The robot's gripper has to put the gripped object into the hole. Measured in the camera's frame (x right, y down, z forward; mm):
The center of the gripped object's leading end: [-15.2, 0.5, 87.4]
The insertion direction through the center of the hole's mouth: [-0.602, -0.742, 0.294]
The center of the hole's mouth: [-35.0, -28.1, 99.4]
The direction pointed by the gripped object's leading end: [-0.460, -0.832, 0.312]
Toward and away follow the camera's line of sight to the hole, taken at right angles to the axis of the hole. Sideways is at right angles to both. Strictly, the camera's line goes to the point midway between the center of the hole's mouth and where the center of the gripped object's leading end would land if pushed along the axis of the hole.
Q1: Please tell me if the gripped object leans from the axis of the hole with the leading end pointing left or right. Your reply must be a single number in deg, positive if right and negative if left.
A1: 10
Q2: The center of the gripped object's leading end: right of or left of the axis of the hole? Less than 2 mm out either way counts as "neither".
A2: Left
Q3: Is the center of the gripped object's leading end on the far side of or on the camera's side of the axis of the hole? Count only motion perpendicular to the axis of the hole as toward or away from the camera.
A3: Camera's side
